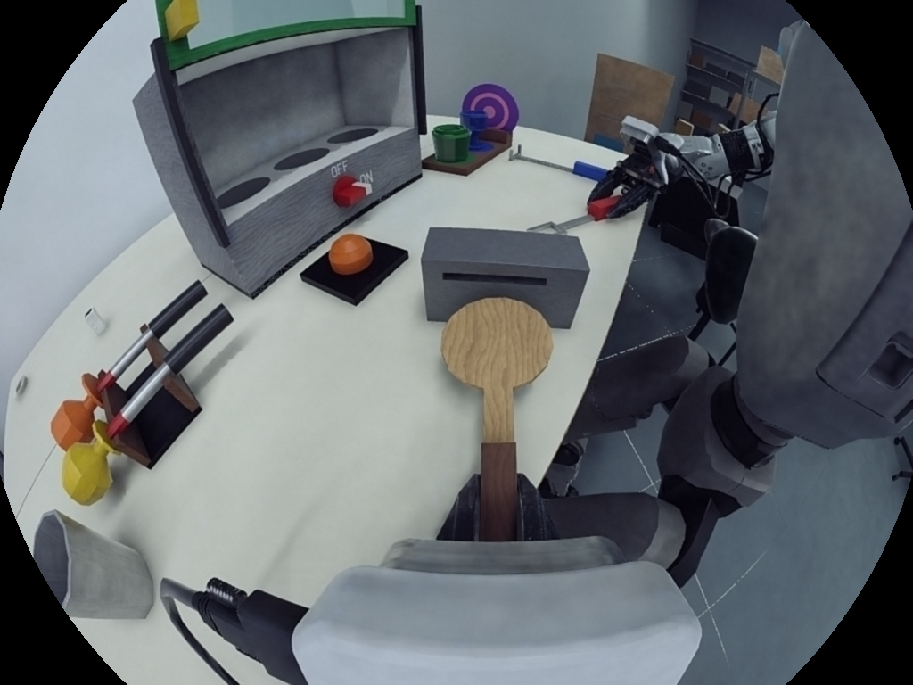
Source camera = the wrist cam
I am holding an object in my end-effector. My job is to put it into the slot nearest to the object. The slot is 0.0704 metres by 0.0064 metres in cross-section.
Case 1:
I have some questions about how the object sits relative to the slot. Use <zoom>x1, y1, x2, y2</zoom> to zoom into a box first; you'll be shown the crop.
<zoom>300, 190, 670, 560</zoom>
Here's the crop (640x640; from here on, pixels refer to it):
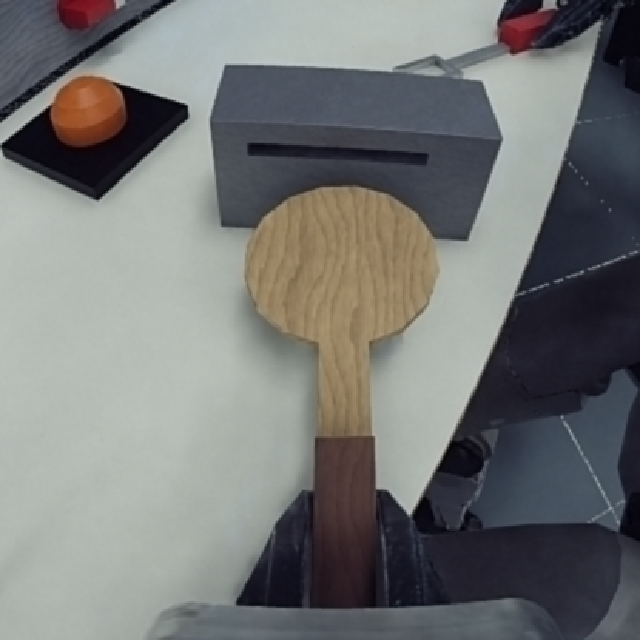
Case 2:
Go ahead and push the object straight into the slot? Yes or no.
No. Swing the object's tail end 3.9° towards the camera, pivoting on its leading end. Roll it 5.7° clockwise, as seen from its tail end. Move the object 12 mm towards the camera. Then slide it straight in.
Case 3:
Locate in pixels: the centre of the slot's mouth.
x=338, y=153
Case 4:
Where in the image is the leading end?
x=338, y=189
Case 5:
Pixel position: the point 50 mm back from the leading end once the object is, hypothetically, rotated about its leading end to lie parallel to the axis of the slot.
x=338, y=293
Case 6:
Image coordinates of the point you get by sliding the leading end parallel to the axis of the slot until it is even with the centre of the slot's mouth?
x=338, y=176
